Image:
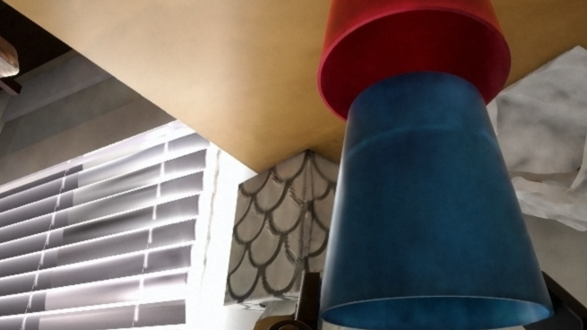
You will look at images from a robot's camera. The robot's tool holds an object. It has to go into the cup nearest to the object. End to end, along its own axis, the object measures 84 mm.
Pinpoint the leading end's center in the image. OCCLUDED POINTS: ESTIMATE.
(414, 115)
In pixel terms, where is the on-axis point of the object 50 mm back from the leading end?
(422, 226)
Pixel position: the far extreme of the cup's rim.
(414, 132)
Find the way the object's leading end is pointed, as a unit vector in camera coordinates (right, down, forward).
[0.02, -0.90, 0.43]
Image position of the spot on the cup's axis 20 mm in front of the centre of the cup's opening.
(413, 124)
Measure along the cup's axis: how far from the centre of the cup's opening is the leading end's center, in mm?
8.2 mm
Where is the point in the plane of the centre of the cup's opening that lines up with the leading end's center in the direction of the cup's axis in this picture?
(413, 100)
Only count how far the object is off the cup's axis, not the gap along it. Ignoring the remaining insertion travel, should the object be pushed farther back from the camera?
No.
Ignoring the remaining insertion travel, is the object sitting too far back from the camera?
Yes.
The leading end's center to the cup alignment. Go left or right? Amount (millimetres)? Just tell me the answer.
Left, 0.5 mm
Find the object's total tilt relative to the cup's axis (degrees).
1°
